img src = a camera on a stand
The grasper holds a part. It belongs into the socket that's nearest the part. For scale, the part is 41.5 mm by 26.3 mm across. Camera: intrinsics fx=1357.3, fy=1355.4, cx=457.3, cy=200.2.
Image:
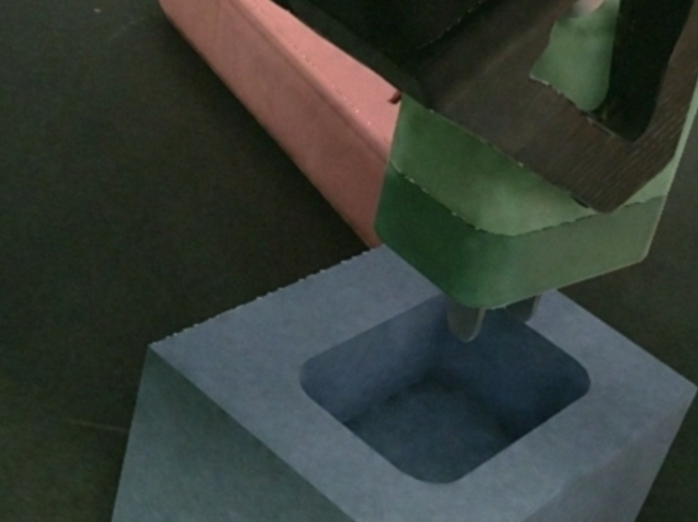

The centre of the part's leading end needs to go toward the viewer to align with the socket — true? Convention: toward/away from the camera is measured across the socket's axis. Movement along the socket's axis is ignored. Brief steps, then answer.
Bottom at (488, 326), socket at (451, 377)
Gap along the axis ≈ 6.0 mm
Pushed straight in, it lands at (477, 355)
Its miss has a component of 29.7 px away from the viewer
Scale that way ≈ 3.75 px/mm
Offset = 29.7 / 3.75 = 7.9 mm
So: Yes

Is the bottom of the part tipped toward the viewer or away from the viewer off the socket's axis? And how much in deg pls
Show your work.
Bottom at (488, 326)
50 mm back along its center line: (570, 40)
If it were straight, that would be at (589, 49)
The difference has a component of 3.0 px away from the viewer
At about 2.67 px/mm, that's 3.0 / 2.67 = 1.1 mm
Its upper end leans asin(1.1 / 50) = 1° that way, so its bottom points toward the viewer
So: Toward, 1 degree

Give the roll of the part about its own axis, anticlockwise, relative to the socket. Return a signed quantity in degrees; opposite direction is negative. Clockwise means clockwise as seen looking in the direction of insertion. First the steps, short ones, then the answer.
Across its bottom, its midline runs from (477, 317) to (499, 335)
Matched to the socket, that would run from (475, 318) to (501, 334)
So it's rolled about 10° clockwise
So: -10

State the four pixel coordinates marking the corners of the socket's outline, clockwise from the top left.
(279, 373), (465, 281), (606, 380), (432, 497)

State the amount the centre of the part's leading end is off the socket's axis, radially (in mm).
8.4 mm
